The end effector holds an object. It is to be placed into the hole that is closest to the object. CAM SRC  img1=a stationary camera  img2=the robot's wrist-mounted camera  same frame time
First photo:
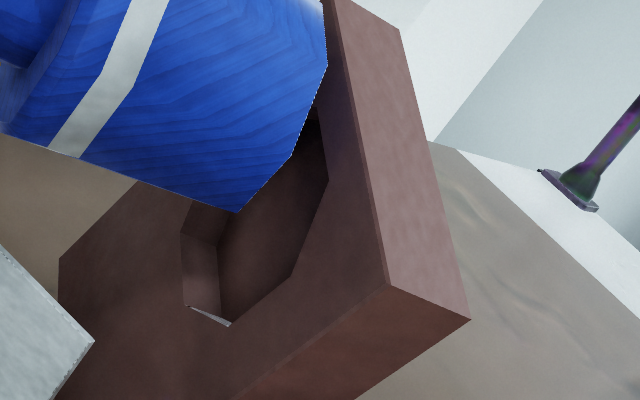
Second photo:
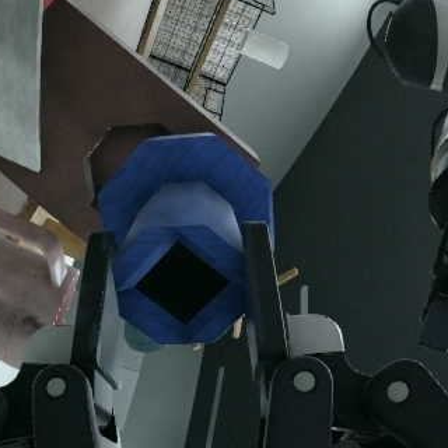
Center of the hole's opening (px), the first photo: (248, 208)
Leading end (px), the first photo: (261, 106)
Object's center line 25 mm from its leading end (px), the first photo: (180, 67)
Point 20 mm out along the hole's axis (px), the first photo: (189, 182)
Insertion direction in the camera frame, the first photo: [0.75, 0.35, 0.56]
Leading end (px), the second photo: (189, 190)
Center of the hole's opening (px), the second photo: (141, 180)
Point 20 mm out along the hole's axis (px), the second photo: (136, 193)
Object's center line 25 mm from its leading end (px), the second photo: (188, 202)
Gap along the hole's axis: 10.4 mm
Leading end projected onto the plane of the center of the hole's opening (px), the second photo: (189, 183)
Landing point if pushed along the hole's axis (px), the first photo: (291, 121)
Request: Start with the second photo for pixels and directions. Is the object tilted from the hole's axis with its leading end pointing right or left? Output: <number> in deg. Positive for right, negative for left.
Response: 2
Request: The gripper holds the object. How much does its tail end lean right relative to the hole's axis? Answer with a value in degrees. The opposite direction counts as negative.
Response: -2
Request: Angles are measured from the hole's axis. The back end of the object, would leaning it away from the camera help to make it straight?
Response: Yes
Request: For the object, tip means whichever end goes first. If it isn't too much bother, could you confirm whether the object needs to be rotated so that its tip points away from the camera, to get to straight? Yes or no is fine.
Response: No
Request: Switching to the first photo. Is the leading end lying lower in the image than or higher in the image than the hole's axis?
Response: Higher
